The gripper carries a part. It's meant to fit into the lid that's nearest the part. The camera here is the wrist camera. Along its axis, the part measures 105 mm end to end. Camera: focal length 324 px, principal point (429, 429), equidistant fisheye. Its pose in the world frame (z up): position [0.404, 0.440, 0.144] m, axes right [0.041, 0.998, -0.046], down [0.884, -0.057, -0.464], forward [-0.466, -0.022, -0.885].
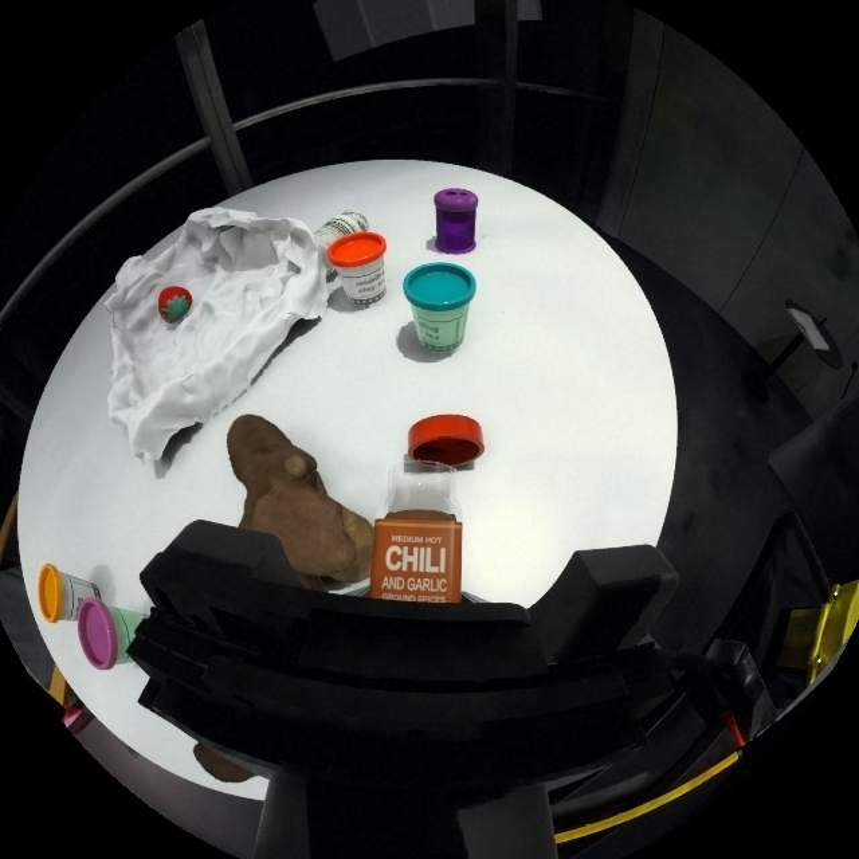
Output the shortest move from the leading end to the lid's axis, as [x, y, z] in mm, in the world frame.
[0.0, 13.6, -1.1]

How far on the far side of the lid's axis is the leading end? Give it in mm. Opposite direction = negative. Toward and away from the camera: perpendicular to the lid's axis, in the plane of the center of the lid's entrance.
-0.9

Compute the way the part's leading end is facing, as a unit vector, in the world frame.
[-1.00, 0.08, 0.01]
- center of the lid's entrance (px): (446, 453)
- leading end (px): (422, 472)
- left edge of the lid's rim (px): (412, 454)
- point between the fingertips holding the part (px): (413, 595)
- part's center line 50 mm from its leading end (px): (418, 563)
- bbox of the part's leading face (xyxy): [388, 460, 457, 483]
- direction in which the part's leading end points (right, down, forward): [0.04, -0.89, 0.46]
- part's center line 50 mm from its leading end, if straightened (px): (426, 563)
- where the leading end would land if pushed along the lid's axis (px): (422, 453)
